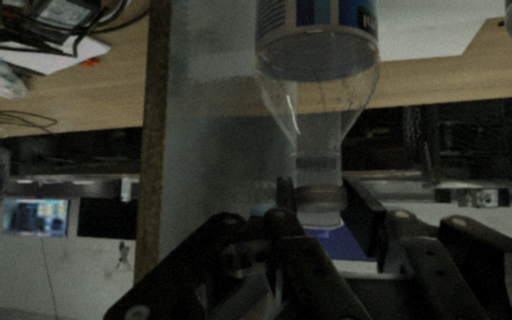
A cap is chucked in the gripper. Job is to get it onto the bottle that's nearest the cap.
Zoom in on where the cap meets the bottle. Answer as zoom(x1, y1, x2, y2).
zoom(270, 130, 370, 230)
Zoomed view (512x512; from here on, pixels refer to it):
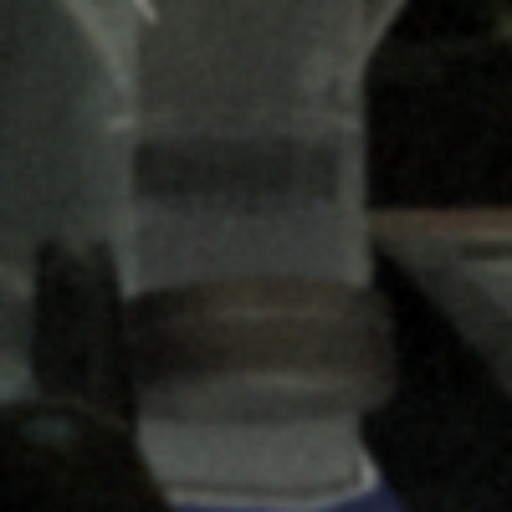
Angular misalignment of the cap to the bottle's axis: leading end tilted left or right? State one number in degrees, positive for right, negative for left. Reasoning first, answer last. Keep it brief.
Leading end at (248, 307)
10 mm back along its center line: (255, 412)
If it were straight, that would be at (249, 413)
The difference has a component of 5.6 px right
At about 10.81 px/mm, that's 5.6 / 10.81 = 0.5 mm
Its rear end leans asin(0.5 / 10) = 3° that way, so its leading end points left
So: -3
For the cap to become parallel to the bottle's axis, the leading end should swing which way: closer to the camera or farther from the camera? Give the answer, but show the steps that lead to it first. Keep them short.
If it were straight, the cap would be seen about 88° from end-on
It's seen about 79° from end-on
Its rear end leans 88 - 79 = 9° closer to the camera, so its leading end points farther from the camera
So: closer
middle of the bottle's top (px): (231, 205)
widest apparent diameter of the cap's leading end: 282 px
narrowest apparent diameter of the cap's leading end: 55 px
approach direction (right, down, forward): [0.02, -0.99, 0.12]
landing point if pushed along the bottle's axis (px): (248, 195)
